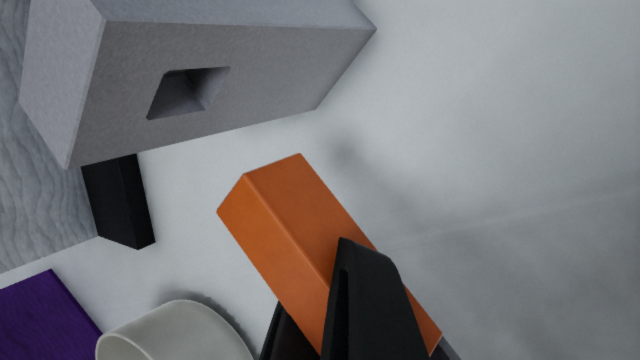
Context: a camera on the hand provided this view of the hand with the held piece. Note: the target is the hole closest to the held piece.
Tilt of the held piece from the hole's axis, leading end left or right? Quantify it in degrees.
1° right
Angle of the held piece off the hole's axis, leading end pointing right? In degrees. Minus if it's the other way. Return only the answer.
+1
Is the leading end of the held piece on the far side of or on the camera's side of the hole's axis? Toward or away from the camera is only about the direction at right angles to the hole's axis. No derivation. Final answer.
camera's side
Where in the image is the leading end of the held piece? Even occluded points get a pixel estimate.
(258, 180)
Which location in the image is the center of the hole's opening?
(189, 92)
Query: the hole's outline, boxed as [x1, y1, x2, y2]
[144, 65, 232, 121]
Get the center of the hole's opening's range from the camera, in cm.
11.1 cm
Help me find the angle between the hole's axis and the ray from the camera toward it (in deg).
59
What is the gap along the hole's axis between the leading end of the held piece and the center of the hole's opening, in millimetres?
30.9
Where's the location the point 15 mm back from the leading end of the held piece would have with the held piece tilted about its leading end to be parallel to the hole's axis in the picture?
(296, 229)
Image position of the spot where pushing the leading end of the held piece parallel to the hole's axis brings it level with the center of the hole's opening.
(185, 86)
